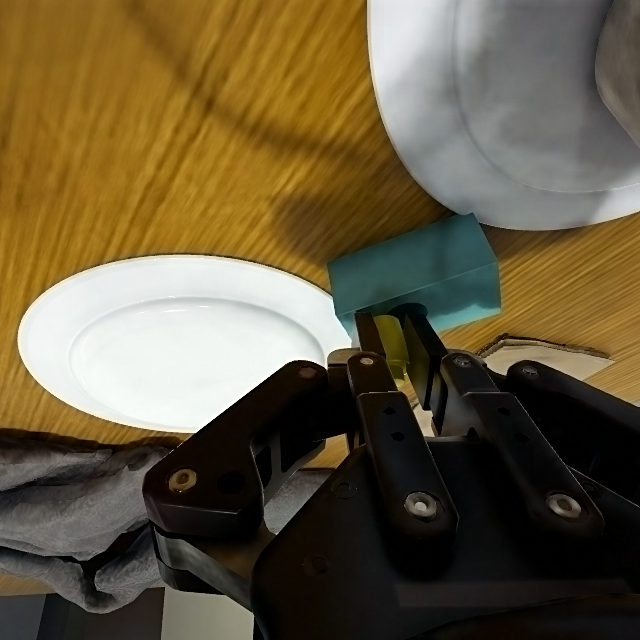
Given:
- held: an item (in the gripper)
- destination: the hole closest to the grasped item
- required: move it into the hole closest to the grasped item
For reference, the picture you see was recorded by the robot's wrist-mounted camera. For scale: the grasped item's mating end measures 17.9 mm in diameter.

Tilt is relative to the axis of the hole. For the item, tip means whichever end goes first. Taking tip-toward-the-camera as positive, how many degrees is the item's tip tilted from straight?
4 degrees

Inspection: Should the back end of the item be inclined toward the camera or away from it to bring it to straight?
The back end should be inclined 4° toward the camera.

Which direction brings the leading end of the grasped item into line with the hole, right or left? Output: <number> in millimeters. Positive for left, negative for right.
-11

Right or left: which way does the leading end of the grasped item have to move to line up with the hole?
Right
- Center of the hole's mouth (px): (405, 316)
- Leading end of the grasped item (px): (381, 324)
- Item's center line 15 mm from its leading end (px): (387, 356)
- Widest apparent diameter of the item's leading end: 37 px
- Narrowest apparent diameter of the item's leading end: 18 px
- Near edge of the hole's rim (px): (403, 303)
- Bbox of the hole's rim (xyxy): [384, 302, 427, 329]
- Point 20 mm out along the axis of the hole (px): (417, 356)
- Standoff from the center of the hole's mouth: 3 mm
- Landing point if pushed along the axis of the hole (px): (379, 319)
